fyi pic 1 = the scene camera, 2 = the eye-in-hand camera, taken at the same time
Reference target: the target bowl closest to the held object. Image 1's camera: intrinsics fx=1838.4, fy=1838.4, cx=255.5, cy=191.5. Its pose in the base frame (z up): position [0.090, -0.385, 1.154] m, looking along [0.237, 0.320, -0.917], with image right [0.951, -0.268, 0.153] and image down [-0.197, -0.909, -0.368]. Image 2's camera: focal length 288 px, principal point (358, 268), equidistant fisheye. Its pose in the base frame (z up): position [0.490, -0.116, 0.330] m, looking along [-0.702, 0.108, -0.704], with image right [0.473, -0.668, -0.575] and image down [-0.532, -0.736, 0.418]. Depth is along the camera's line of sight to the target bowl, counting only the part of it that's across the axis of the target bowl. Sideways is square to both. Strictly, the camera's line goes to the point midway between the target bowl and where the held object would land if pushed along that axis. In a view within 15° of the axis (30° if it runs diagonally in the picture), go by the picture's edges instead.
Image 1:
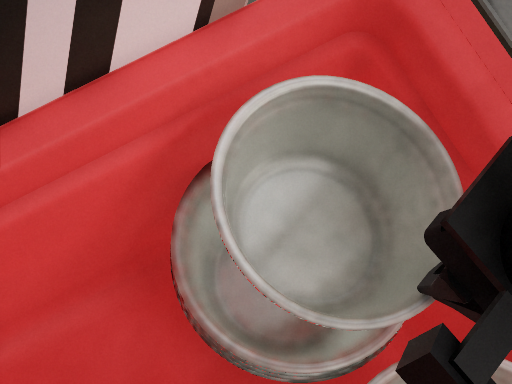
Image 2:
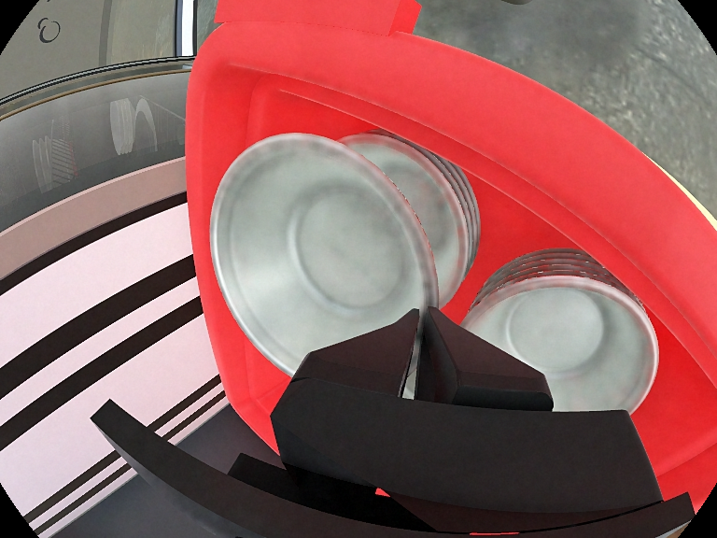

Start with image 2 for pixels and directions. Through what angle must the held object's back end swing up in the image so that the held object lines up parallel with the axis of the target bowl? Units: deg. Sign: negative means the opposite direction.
-0.8

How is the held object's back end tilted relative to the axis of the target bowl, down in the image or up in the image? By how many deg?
0.8° up

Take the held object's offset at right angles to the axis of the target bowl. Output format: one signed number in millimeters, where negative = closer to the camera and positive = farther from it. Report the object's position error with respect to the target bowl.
-1.0

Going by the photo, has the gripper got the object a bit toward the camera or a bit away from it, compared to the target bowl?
A bit toward the camera, 1.0 mm.

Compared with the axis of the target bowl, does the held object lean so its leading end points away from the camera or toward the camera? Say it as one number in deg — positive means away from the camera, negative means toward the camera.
9.5
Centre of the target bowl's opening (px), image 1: (297, 250)
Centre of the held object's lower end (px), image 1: (307, 234)
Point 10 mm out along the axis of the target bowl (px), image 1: (300, 244)
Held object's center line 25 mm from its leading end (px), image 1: (322, 218)
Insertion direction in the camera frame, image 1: [-0.15, 0.37, 0.92]
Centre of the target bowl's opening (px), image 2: (368, 237)
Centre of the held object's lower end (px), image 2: (346, 251)
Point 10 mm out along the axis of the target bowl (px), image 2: (360, 242)
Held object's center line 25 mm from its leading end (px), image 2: (325, 264)
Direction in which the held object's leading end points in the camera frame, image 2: [0.47, -0.35, 0.81]
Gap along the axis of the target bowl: 27.6 mm
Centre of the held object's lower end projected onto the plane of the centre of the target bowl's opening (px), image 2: (369, 237)
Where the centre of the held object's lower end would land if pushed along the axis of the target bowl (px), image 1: (299, 251)
